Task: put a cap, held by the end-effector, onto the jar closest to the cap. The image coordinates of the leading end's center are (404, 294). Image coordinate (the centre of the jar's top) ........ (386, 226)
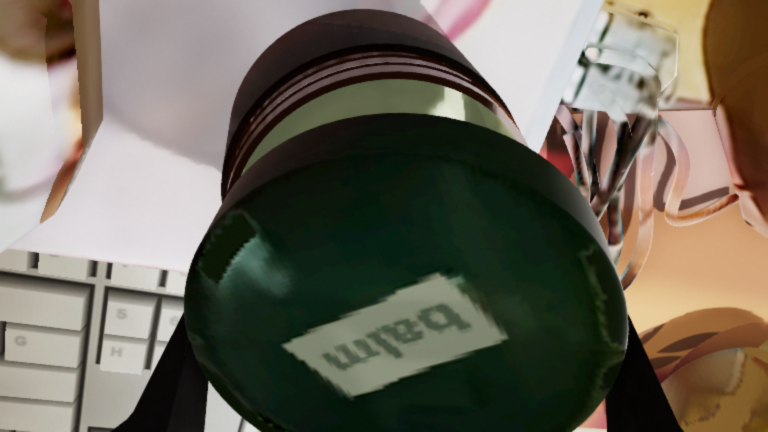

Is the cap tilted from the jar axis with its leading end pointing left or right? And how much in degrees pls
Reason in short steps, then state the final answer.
Leading end at (404, 294)
10 mm back along its center line: (401, 329)
If it were straight, that would be at (413, 326)
The difference has a component of 12.7 px left
At about 5.24 px/mm, that's 12.7 / 5.24 = 2.4 mm
Its rear end leans asin(2.4 / 10) = 14° that way, so its leading end points right
So: Right, 14 degrees
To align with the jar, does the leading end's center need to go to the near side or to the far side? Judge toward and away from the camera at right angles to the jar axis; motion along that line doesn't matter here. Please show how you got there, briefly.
Leading end at (404, 294), jar at (386, 226)
Gap along the axis ≈ 20.9 mm
Pushed straight on, it lands at (388, 238)
Its miss has a component of 12.3 px to the far side
Scale that way ≈ 3.59 px/mm
Offset = 12.3 / 3.59 = 3.4 mm
So: Near side
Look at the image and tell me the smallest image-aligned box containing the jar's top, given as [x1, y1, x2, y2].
[223, 71, 539, 345]
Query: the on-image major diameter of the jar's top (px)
319 px
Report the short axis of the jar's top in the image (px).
267 px
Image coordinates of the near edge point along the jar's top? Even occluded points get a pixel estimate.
(343, 77)
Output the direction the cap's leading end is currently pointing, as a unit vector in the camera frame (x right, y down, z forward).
[0.09, -0.56, 0.82]
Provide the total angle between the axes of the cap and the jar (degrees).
14 degrees
